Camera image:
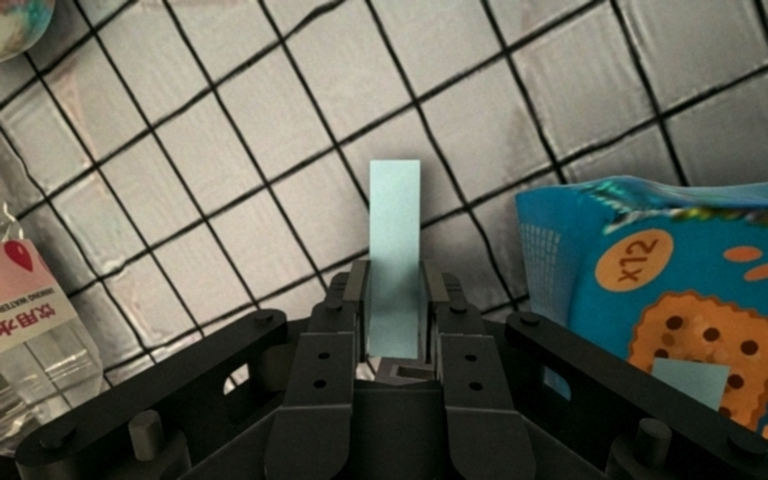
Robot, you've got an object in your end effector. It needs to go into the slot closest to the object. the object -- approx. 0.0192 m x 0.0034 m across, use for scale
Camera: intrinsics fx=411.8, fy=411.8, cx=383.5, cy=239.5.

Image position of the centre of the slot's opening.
(425, 374)
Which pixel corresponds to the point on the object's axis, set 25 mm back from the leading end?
(394, 293)
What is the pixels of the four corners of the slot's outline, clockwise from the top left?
(398, 365), (455, 373), (454, 383), (395, 376)
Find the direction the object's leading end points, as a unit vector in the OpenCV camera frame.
[-0.01, 1.00, 0.08]
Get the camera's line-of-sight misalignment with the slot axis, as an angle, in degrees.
56
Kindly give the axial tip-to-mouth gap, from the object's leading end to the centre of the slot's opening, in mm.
8
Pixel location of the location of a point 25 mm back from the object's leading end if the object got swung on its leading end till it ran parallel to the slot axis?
(395, 297)
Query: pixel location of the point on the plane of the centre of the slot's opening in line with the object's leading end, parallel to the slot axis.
(392, 373)
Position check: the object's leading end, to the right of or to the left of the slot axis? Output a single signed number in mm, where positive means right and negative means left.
-13
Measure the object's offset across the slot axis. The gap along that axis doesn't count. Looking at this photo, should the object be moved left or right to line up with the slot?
It should be moved right.
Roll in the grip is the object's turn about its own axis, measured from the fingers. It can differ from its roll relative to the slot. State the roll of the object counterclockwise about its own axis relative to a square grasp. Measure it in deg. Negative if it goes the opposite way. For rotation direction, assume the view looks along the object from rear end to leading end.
-7
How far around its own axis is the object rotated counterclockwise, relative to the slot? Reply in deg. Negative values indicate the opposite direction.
3
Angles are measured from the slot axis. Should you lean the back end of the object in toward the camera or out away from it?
toward
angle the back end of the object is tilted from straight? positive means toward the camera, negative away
-12°
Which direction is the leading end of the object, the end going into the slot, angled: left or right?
right
